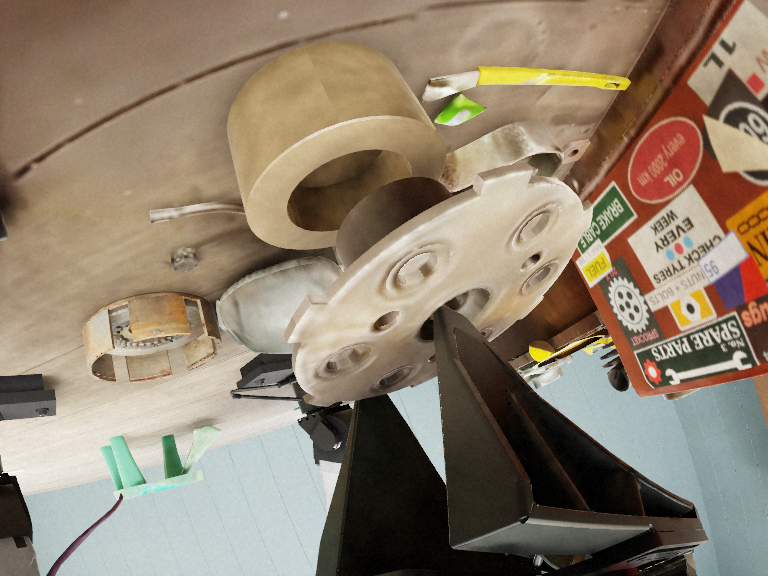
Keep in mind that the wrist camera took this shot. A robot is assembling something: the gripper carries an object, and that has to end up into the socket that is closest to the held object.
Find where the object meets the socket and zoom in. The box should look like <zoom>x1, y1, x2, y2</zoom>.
<zoom>180, 60, 520, 400</zoom>
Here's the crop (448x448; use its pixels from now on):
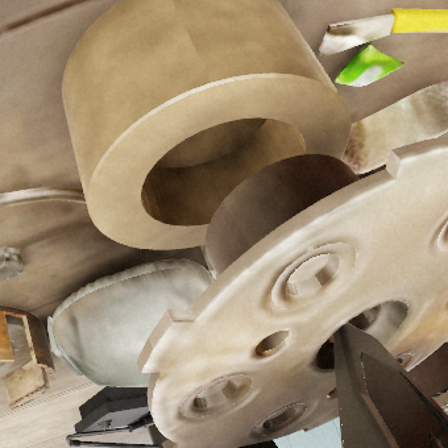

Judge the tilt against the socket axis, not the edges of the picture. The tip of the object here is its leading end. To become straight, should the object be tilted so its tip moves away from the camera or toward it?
It should be tilted so its tip moves toward the camera.

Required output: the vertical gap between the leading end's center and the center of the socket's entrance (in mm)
21 mm

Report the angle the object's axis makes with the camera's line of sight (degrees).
54°

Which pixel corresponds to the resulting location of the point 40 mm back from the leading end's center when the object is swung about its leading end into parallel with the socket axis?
(340,348)

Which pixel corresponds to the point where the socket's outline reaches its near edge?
(201,130)

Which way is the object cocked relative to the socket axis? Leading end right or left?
Left

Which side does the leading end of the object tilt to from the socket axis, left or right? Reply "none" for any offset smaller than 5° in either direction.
Left

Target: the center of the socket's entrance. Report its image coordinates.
(225,177)

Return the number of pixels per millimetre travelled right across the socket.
3.3

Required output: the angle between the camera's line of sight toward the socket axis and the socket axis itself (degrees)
58°

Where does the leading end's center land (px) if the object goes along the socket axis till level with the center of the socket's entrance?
(257,162)

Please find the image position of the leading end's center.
(283,220)
